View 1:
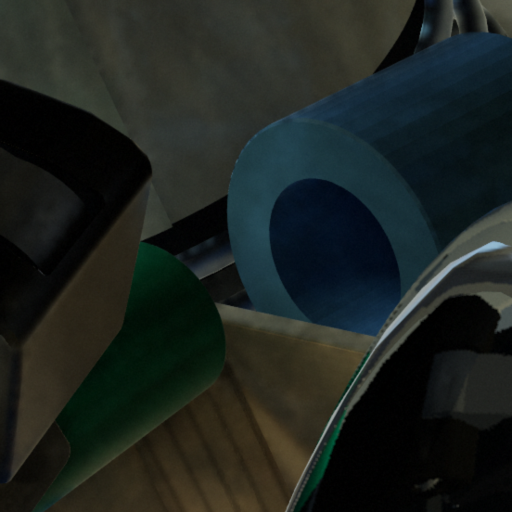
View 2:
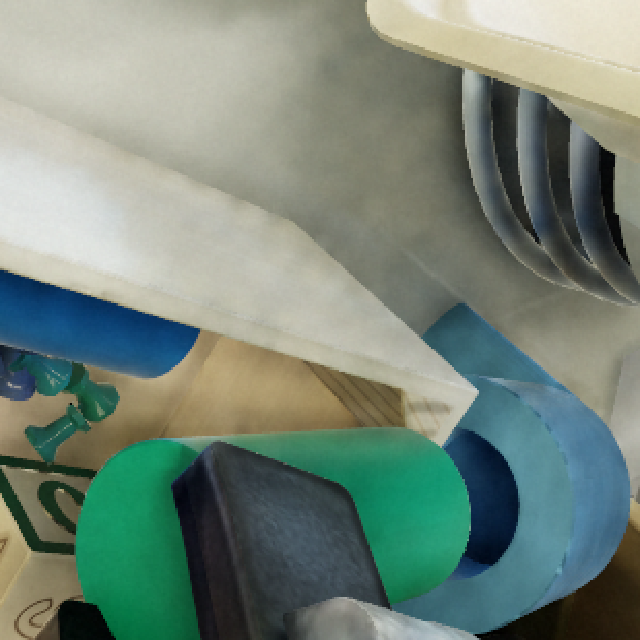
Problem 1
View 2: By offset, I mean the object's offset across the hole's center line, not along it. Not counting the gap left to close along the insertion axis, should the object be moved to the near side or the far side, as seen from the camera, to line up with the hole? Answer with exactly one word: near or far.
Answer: far
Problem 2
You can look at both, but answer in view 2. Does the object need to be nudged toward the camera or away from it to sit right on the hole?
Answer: Away from it
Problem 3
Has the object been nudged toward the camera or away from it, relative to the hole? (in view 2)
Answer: Toward it
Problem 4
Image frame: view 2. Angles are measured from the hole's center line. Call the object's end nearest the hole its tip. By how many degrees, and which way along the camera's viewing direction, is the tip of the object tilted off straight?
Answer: 6° toward the camera
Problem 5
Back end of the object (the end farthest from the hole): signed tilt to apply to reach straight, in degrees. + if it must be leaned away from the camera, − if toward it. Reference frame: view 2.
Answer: -6°
